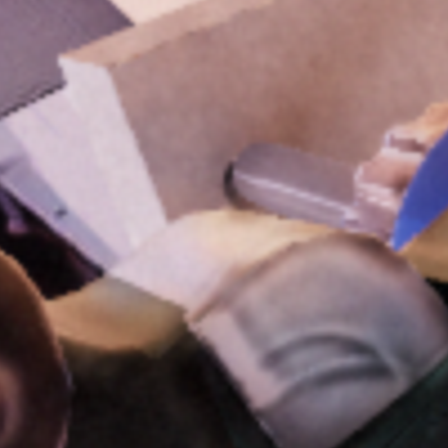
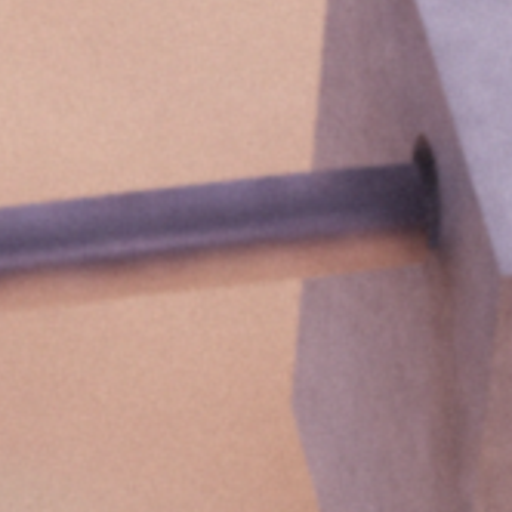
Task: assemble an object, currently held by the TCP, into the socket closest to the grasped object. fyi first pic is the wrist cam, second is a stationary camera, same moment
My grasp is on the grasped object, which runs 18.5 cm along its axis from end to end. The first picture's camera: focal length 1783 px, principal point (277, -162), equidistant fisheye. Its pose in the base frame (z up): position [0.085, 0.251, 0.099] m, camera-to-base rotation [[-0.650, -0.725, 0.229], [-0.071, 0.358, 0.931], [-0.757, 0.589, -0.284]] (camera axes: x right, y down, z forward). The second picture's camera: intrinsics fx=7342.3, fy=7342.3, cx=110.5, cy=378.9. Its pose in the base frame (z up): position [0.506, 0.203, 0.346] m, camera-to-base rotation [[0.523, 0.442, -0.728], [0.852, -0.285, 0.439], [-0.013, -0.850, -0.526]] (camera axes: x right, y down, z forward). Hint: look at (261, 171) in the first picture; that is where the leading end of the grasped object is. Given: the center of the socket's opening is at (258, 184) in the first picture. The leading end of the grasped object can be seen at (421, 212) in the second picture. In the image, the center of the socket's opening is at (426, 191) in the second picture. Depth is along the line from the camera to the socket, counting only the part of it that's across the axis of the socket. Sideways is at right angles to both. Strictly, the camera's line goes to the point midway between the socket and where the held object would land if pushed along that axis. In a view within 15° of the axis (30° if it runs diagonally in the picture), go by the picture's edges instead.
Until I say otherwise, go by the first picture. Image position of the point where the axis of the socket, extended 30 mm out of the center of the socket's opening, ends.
(336, 212)
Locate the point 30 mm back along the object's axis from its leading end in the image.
(358, 206)
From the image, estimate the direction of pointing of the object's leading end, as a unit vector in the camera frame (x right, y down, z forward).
[-0.36, 0.04, 0.93]
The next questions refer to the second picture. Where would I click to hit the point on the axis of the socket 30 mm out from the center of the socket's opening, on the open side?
(39, 234)
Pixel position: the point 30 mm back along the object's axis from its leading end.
(29, 254)
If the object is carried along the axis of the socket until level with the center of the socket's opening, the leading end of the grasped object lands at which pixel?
(430, 211)
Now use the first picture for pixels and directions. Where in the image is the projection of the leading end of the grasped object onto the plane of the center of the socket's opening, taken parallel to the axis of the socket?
(259, 171)
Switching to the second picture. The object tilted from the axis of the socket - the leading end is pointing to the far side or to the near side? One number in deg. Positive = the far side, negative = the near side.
-5
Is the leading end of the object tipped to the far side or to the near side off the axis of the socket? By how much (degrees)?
Near side, 5°
